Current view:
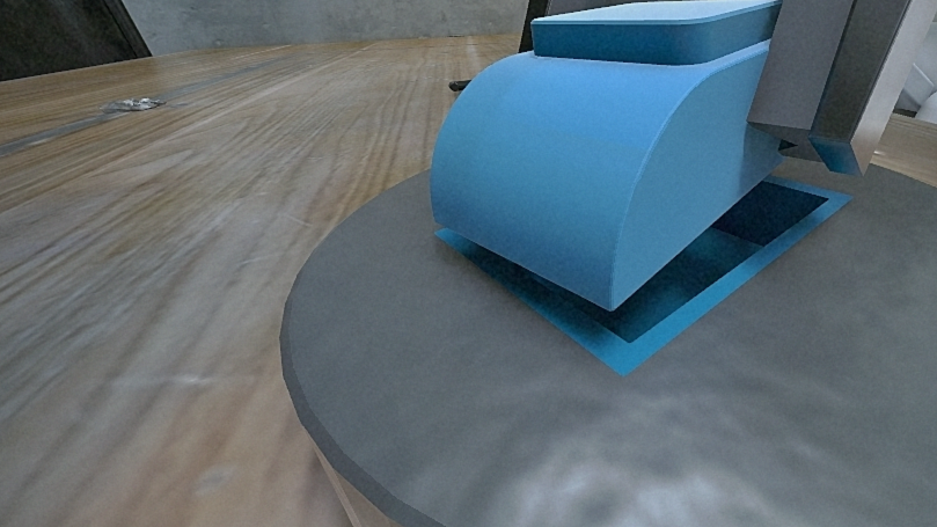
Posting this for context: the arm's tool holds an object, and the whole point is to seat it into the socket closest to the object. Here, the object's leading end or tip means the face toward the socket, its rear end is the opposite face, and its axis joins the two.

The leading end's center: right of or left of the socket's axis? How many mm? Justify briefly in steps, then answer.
Leading end at (626, 187), socket at (654, 213)
Gap along the axis ≈ 7.4 mm
Pushed straight in, it lands at (625, 229)
Its miss has a component of 27.8 px left
Scale that way ≈ 6.05 px/mm
Offset = 27.8 / 6.05 = 4.6 mm
Final answer: 4.6 mm left
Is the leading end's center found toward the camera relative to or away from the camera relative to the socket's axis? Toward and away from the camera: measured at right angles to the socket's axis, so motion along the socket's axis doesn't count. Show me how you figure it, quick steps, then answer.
Leading end at (626, 187), socket at (654, 213)
Gap along the axis ≈ 7.4 mm
Pushed straight in, it lands at (625, 229)
Its miss has a component of 17.1 px toward the camera
Scale that way ≈ 2.72 px/mm
Offset = 17.1 / 2.72 = 6.3 mm
Final answer: Toward
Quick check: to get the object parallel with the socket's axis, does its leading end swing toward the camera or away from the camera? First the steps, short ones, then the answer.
Leading end at (626, 187)
20 mm back along its center line: (623, 46)
If it were straight, that would be at (629, 45)
The difference has a component of 0.8 px toward the camera
At about 0.83 px/mm, that's 0.8 / 0.83 = 1.0 mm
Its rear end leans asin(1.0 / 20) = 3° that way, so its leading end points away from the camera
Final answer: Toward
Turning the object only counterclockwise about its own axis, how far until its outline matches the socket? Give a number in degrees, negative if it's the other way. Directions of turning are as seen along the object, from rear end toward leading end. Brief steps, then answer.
Across its leading end, its midline runs from (553, 166) to (724, 214)
Matched to the socket, that would run from (560, 163) to (717, 220)
So it's rolled about 6° counterclockwise
Final answer: -6
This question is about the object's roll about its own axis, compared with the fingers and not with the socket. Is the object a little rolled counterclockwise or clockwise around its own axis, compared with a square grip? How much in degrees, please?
1° clockwise
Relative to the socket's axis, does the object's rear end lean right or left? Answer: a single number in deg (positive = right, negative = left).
-2
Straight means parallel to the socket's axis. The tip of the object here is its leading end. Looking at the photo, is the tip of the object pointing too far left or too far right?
It's pointing too far right.
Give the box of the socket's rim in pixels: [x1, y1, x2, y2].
[462, 154, 830, 344]
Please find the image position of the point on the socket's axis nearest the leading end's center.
(656, 173)
